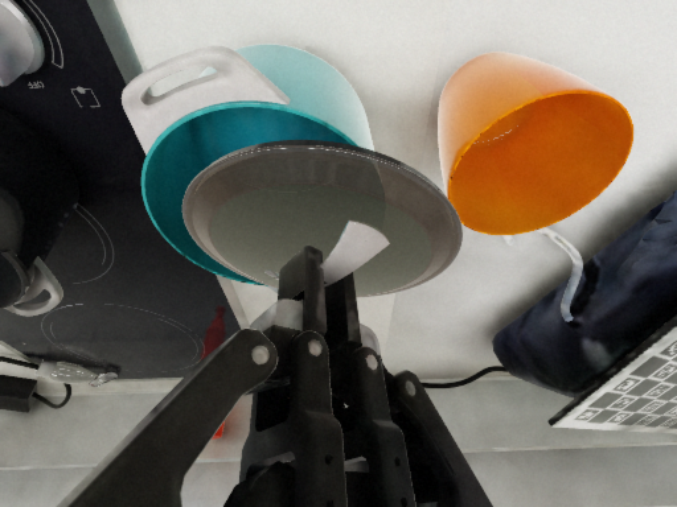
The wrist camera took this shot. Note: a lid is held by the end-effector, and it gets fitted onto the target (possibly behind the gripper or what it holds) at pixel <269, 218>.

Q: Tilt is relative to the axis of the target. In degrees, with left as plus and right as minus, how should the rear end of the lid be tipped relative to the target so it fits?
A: -5°
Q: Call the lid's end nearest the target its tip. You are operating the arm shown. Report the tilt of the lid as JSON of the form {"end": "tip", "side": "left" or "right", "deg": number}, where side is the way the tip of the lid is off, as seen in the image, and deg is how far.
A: {"end": "tip", "side": "right", "deg": 5}
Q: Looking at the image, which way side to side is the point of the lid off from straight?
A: Right
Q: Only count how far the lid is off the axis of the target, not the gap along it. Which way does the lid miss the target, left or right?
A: right
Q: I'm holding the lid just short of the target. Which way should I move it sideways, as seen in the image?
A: Left.
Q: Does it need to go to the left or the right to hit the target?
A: left
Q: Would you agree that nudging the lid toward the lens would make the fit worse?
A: Yes
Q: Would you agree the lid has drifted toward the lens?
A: Yes
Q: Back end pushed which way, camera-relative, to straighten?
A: Toward the camera.
